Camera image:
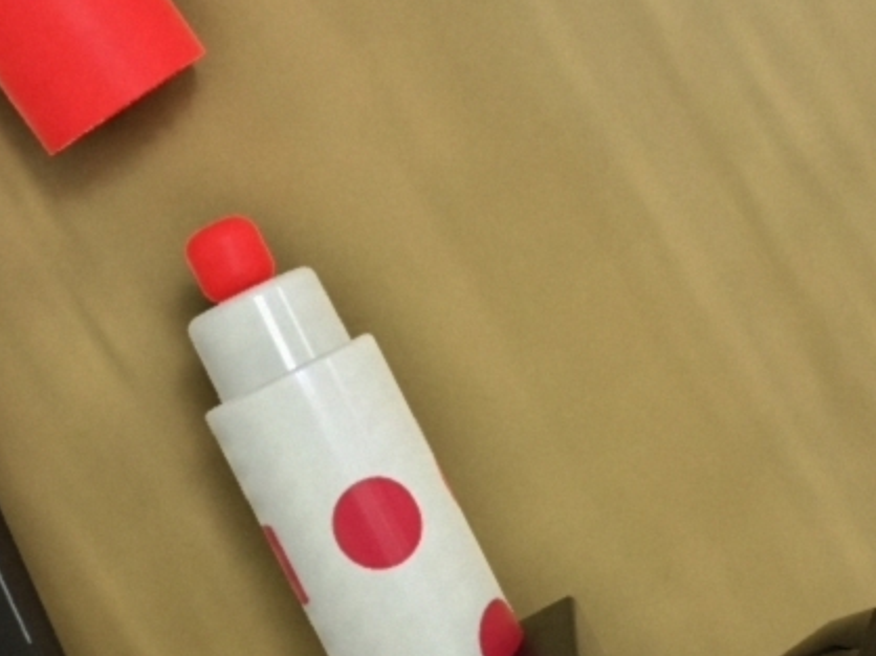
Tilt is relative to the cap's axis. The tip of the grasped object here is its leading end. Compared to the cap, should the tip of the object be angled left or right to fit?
Left.
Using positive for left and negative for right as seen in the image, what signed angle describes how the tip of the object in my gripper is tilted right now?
-8°
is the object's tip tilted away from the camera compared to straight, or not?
yes
